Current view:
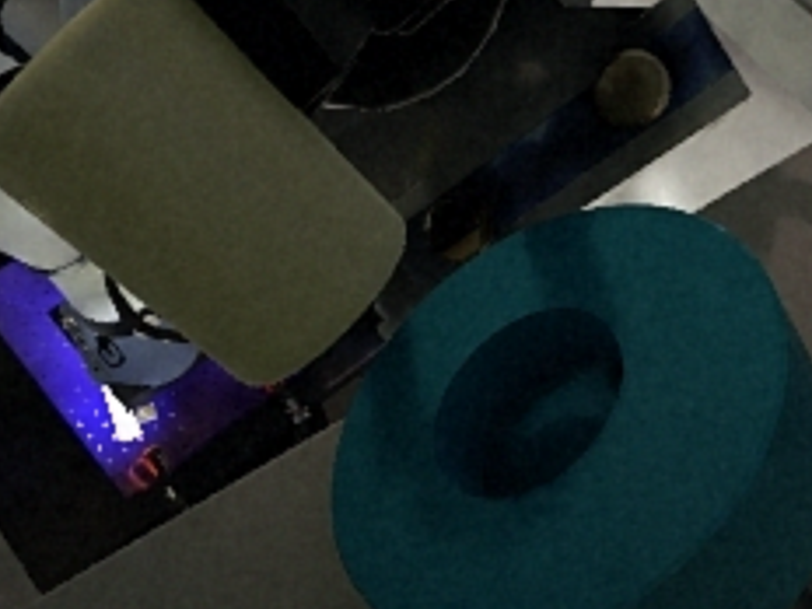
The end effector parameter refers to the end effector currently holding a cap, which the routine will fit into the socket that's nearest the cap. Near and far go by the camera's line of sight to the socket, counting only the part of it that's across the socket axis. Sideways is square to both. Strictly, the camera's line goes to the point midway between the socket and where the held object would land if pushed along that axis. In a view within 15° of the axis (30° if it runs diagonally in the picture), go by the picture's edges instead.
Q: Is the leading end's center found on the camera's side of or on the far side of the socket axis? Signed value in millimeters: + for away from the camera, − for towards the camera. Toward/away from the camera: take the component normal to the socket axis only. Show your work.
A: Leading end at (326, 304), socket at (522, 398)
Gap along the axis ≈ 26.8 mm
Pushed straight in, it lands at (460, 425)
Its miss has a component of 25.6 px away from the camera
Scale that way ≈ 5.27 px/mm
Offset = 25.6 / 5.27 = 4.9 mm
Final answer: 4.9

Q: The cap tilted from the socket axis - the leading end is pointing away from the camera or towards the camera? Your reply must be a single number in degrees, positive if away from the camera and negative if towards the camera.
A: -12

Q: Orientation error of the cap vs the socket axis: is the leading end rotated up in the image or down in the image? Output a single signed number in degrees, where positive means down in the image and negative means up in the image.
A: 2

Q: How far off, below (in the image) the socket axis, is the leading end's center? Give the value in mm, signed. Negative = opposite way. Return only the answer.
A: 8.0

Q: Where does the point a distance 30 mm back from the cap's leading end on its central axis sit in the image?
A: (104, 87)

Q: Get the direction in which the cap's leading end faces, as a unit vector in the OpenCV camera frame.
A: [0.63, 0.62, 0.46]
